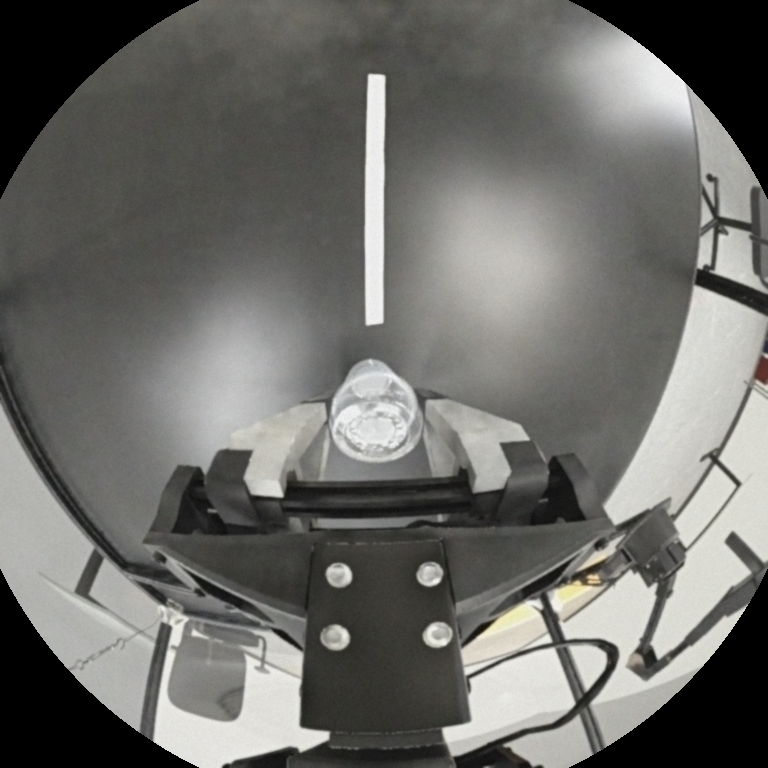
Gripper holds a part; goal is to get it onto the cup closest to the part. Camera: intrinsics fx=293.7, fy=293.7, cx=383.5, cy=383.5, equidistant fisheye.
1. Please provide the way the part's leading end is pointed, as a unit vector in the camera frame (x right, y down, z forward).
[-0.04, -0.58, 0.81]
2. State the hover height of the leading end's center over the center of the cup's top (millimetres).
4.5 mm
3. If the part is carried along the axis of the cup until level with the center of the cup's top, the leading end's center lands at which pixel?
(375, 419)
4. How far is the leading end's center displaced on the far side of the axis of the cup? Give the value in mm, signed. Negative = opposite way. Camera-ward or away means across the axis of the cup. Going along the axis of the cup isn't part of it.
+4.8
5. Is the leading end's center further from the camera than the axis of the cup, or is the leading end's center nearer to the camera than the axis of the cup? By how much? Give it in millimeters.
Further, 4.8 mm
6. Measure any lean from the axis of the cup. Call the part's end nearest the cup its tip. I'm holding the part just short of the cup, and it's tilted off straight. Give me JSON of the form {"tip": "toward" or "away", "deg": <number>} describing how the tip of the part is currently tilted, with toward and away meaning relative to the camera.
{"tip": "toward", "deg": 8}
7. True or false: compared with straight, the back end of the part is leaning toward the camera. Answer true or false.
false
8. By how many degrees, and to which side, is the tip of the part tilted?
5° to the right
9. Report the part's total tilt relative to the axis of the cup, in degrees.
9 degrees
